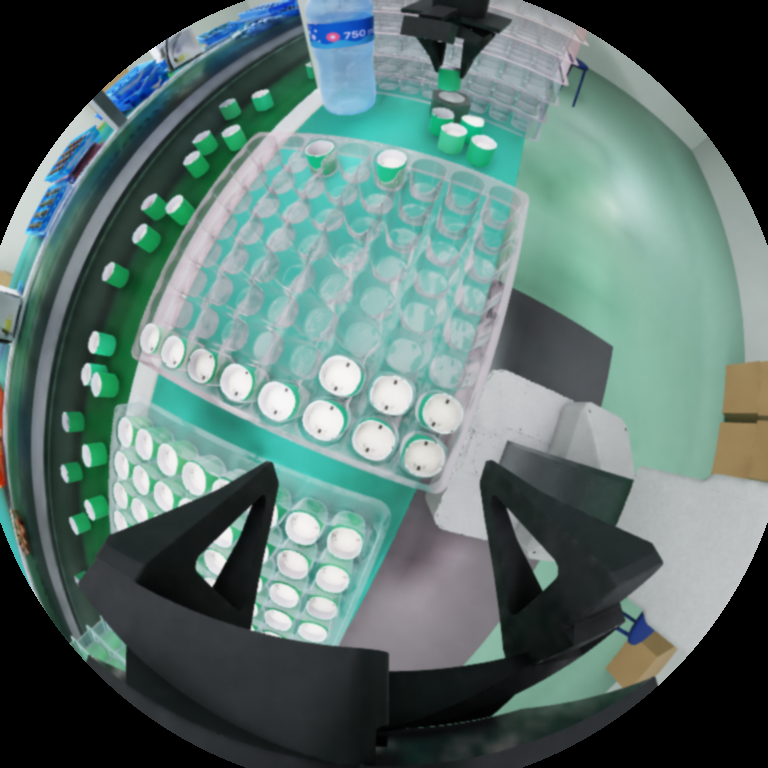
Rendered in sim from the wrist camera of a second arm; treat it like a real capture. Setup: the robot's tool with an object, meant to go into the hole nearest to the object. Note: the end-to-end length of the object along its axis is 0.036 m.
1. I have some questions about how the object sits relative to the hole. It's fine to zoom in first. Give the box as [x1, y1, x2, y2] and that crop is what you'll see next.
[400, 40, 500, 140]
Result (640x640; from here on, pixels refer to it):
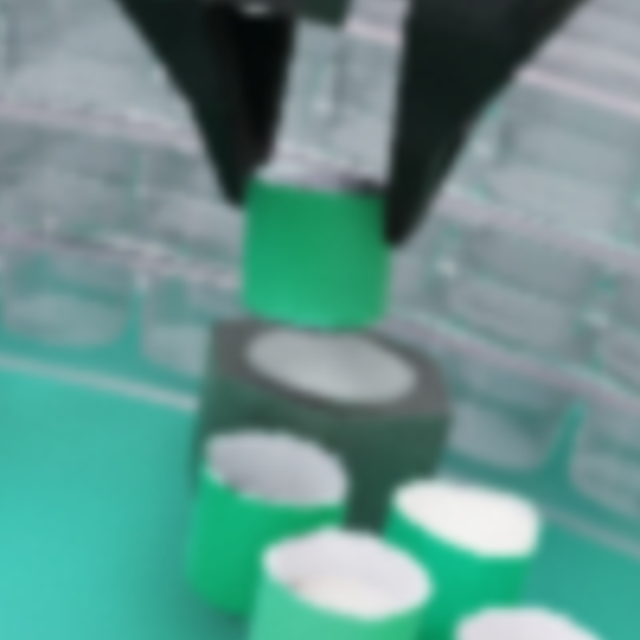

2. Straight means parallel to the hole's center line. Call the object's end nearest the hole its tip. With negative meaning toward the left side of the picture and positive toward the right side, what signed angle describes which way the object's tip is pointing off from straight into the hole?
+5.4°

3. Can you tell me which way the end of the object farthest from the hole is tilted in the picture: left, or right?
Left

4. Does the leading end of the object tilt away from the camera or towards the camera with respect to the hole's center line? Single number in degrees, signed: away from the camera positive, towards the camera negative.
-12.6

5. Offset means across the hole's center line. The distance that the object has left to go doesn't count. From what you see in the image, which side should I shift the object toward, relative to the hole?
The right

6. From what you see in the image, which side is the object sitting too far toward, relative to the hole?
The left

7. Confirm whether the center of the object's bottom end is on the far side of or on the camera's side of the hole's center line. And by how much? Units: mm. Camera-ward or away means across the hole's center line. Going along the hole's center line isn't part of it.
Can't tell exactly from this view: somewhere between 1.0 mm to the camera's side and 14.0 mm to the far side. A closer look or another angle would help.

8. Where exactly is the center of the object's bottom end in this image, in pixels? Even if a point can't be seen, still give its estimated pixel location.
(312, 325)

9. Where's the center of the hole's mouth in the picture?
(331, 363)

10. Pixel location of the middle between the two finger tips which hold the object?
(323, 215)

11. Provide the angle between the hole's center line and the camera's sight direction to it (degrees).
63.2

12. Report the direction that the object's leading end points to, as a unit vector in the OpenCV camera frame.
[0.04, 0.29, 0.96]
